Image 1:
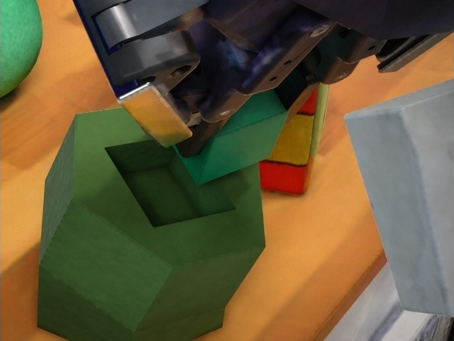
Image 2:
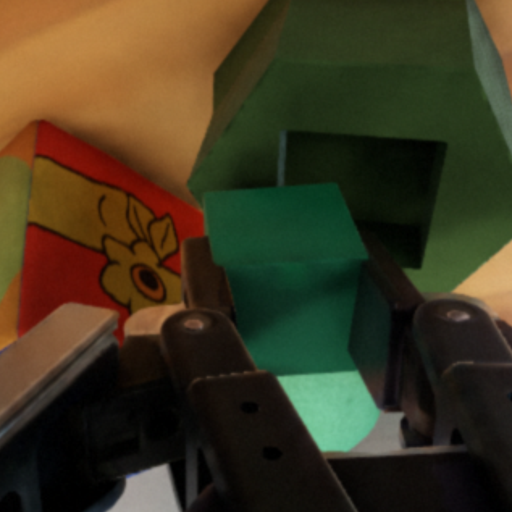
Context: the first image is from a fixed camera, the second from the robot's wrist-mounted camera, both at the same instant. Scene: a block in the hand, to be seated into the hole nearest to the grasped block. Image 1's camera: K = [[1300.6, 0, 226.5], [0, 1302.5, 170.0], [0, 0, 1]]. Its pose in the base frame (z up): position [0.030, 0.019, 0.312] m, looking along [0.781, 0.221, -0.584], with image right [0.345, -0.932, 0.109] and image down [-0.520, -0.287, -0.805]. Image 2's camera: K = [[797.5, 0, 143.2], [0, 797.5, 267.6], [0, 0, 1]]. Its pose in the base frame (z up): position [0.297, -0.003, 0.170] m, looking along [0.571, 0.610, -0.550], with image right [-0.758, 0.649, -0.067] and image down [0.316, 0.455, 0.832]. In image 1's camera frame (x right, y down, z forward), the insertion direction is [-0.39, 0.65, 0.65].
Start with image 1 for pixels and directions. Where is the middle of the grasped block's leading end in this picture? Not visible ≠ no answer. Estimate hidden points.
(212, 138)
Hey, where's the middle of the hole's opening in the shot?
(170, 178)
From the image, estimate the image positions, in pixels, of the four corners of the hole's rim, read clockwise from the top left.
(103, 147), (186, 133), (237, 209), (153, 227)
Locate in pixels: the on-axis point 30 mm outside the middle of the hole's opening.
(205, 117)
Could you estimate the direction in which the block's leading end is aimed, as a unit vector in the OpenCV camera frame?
[-0.21, 0.53, 0.82]
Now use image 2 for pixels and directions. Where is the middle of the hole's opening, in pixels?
(353, 202)
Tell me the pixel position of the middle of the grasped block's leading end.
(268, 242)
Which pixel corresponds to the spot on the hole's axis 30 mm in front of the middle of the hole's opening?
(345, 288)
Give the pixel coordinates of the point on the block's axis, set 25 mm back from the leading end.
(286, 310)
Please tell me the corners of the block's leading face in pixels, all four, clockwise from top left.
(202, 191), (336, 181), (328, 288), (206, 297)
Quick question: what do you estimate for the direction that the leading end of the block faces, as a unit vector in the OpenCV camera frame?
[-0.02, -0.58, 0.82]
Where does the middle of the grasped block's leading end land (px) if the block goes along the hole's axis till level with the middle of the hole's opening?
(273, 219)
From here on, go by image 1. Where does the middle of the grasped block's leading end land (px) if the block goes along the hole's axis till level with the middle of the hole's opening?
(202, 155)
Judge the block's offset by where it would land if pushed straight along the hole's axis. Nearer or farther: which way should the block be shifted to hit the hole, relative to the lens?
Nearer
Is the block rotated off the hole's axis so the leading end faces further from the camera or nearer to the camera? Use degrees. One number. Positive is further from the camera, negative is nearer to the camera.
15
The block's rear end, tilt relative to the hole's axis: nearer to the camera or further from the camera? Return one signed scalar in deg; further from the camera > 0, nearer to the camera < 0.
-15
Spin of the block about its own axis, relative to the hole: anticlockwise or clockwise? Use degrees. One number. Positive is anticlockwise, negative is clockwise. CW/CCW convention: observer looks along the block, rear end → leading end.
1
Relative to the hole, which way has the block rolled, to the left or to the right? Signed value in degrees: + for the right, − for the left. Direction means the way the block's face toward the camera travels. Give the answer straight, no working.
1
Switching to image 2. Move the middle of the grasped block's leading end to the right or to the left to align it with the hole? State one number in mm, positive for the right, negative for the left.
17.4
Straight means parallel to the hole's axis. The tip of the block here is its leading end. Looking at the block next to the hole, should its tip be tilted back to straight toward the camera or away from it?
Its tip should be tilted back toward the camera.
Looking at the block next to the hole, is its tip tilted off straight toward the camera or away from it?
Its tip is tilted off away from the camera.
